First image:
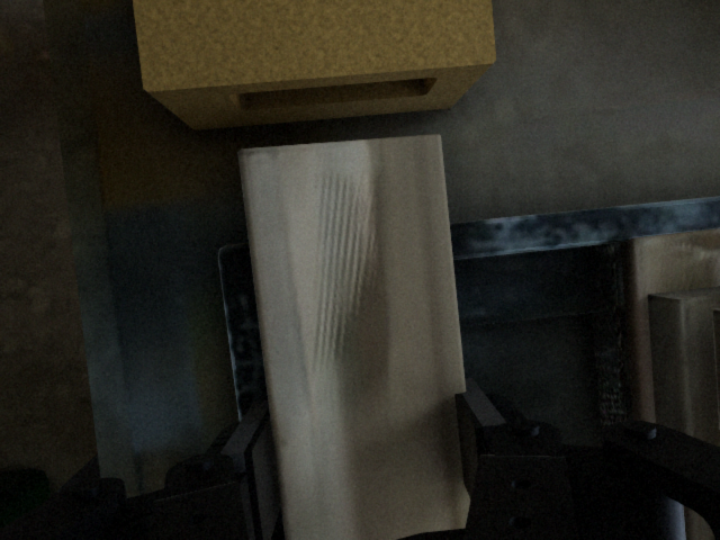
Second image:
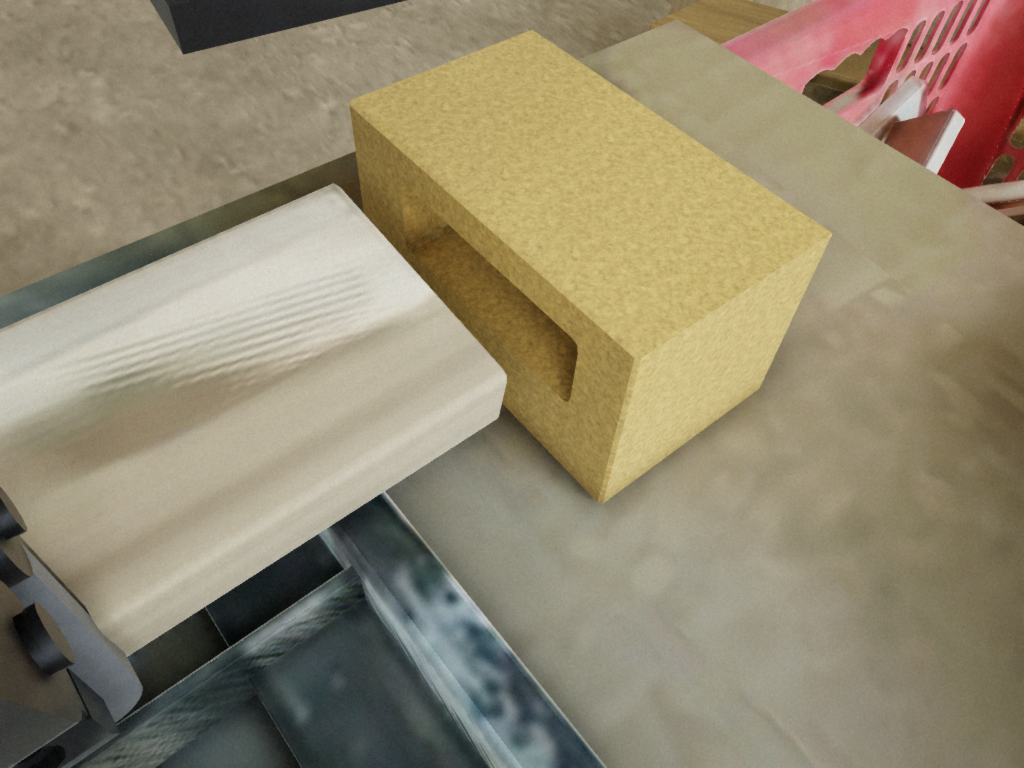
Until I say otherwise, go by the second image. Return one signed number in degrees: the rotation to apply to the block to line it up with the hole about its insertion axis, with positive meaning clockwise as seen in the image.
-7
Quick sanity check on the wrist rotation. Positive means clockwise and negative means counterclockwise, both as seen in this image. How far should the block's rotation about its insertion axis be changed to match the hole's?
-7°
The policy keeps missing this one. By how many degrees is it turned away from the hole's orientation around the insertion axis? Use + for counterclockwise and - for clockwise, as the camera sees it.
-7°
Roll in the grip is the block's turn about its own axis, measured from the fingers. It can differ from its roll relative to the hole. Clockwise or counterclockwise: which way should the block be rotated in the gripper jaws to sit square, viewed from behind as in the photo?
Counterclockwise
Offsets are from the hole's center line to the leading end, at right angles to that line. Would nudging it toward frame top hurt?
Yes
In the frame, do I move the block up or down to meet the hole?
down
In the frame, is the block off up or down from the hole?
up
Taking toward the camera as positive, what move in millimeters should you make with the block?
-4.6 mm
